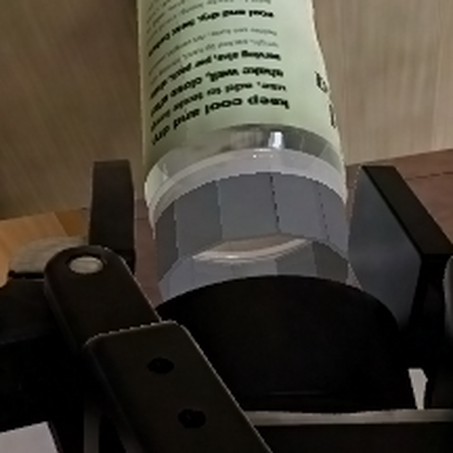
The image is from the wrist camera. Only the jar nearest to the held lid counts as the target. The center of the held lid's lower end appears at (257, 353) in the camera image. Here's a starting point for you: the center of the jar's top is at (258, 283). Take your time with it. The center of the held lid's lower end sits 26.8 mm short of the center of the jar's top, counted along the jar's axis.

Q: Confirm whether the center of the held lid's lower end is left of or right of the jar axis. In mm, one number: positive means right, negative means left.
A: -2
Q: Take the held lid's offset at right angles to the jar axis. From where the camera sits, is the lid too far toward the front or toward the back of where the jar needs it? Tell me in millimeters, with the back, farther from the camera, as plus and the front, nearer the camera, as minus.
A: -27 mm
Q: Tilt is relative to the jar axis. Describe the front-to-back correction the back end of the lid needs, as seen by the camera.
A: Leaning away from the camera
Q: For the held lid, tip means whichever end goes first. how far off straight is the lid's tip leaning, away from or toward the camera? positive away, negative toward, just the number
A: +6°
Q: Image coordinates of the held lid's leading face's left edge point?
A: (117, 369)
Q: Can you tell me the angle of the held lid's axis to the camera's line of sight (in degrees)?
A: 62°
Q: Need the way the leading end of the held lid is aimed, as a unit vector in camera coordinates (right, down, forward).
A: [-0.06, -0.73, 0.68]
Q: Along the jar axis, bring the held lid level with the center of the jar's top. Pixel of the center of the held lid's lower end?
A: (240, 220)
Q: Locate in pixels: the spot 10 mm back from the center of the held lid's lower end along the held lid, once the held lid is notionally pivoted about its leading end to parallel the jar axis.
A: (265, 410)
